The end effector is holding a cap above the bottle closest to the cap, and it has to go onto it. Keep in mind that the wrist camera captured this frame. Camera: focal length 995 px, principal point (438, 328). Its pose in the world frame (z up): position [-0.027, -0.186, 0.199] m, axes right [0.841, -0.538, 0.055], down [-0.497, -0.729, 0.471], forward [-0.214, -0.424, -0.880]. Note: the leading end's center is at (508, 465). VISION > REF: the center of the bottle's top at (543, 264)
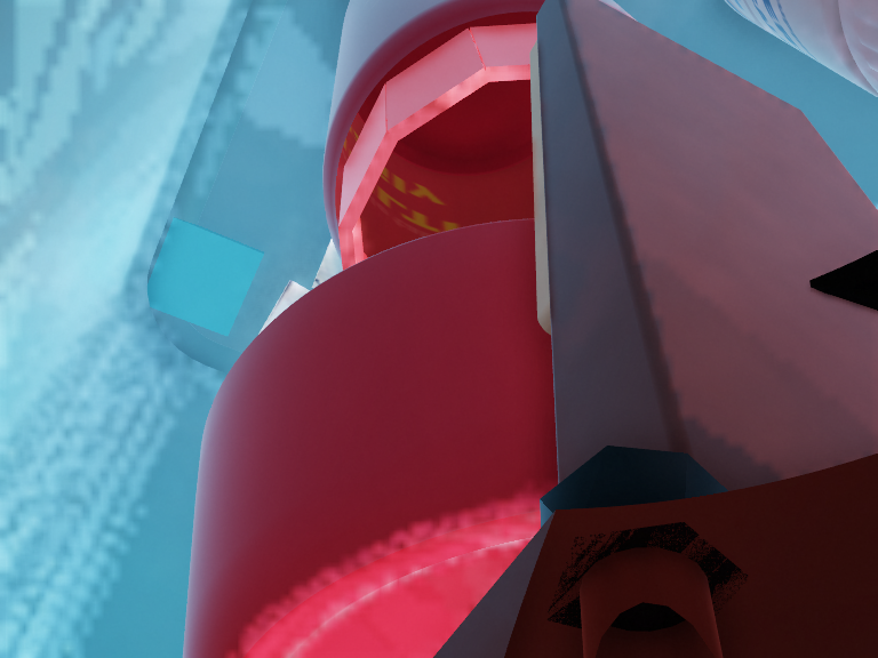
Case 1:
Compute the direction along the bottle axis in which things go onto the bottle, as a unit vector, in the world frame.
[0.00, 0.00, -1.00]
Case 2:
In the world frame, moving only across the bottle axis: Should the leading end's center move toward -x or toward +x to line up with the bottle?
+x
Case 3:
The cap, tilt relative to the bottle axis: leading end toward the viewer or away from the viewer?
Toward
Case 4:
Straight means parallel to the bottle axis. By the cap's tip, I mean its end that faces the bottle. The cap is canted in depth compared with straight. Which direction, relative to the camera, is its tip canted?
Toward the camera
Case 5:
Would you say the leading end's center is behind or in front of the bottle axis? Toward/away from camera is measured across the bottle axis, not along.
Behind
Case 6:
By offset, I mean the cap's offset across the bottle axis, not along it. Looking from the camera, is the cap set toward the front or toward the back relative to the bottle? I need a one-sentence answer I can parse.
It is set toward the back.
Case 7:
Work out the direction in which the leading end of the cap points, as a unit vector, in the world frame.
[0.07, 0.21, -0.98]
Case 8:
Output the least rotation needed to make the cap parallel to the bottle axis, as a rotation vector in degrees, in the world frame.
[-12, 4, 0]
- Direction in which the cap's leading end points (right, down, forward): [-0.10, -0.65, 0.75]
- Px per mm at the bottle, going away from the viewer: 8.7
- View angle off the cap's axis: 49 deg
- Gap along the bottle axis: 27.9 mm
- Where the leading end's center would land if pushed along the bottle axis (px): (477, 309)
